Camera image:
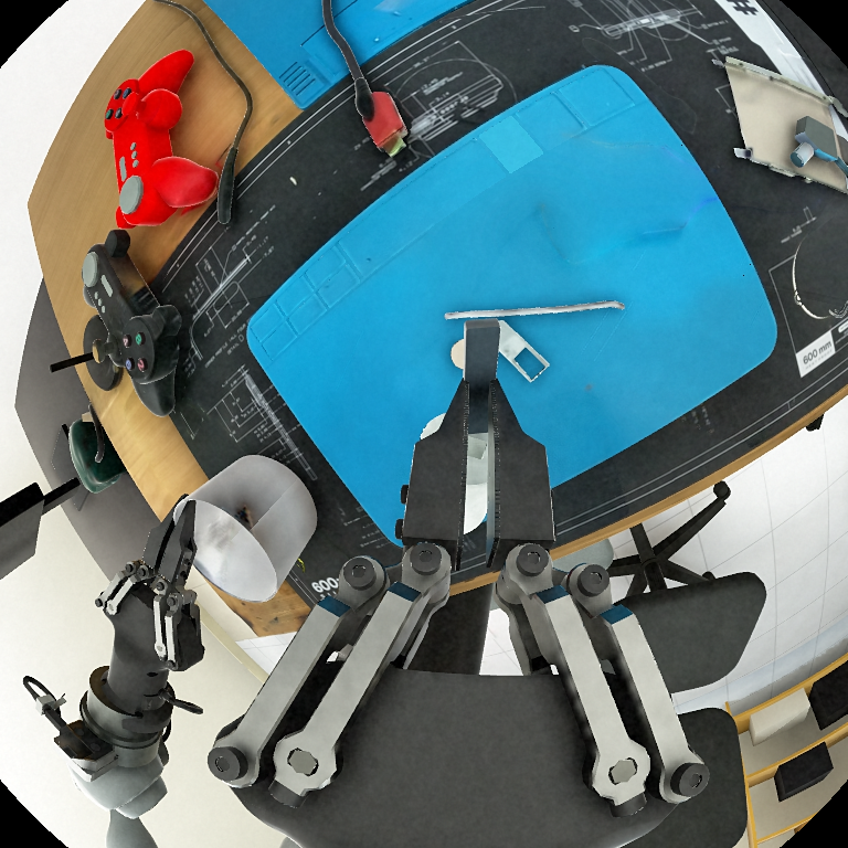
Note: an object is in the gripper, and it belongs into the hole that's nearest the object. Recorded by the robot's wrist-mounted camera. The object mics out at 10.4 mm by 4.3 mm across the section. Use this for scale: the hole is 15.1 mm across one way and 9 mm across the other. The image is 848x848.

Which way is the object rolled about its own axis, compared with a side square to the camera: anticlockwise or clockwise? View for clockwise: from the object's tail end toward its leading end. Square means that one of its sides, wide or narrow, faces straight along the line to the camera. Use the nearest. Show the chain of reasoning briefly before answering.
Across its leading end, its midline runs from [461, 430] to [489, 428]
Square to the camera, that would run from [461, 428] to [489, 430]
So it's rolled about 11° anticlockwise
So: anticlockwise
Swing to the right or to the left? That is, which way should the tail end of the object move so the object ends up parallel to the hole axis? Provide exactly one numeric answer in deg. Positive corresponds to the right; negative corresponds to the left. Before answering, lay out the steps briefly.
Leading end at [475, 429]
30 mm back along its center line: [479, 372]
If it were straight, that would be at [491, 371]
The difference has a component of 11.3 px to the left
At about 3.17 px/mm, that's 11.3 / 3.17 = 3.6 mm
Its tail end leans asin(3.6 / 30) = 7° that way, so its leading end points to the right
So: 7
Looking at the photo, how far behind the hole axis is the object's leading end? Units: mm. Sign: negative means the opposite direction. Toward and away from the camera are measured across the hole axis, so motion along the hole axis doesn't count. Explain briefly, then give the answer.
Leading end at [475, 429], hole at [466, 445]
Gap along the axis ≈ 6.0 mm
Pushed straight in, it lands at [472, 439]
Its miss has a component of 7.5 px away from the viewer
Scale that way ≈ 2.07 px/mm
Offset = 7.5 / 2.07 = 3.6 mm
So: 3.6
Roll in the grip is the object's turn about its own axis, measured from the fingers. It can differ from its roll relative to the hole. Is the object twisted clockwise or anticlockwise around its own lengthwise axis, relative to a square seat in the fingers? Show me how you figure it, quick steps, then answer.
Across its leading end, its midline runs from [461, 430] to [489, 428]
Square in the fingers, that would run from [461, 429] to [489, 430]
So it's rolled about 8° anticlockwise
So: anticlockwise
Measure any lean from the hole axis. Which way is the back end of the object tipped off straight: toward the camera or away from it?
The back end is tipped toward the camera.
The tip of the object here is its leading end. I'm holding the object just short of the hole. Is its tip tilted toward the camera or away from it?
Away from the camera.
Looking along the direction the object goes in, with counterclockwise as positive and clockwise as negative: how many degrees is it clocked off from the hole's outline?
21°
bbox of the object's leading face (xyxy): [461, 424, 490, 435]
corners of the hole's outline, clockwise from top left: [450, 430], [487, 441], [482, 460], [443, 448]
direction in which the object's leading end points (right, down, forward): [0.06, 0.61, 0.79]
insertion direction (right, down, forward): [-0.07, 0.63, 0.78]
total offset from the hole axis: 4.1 mm
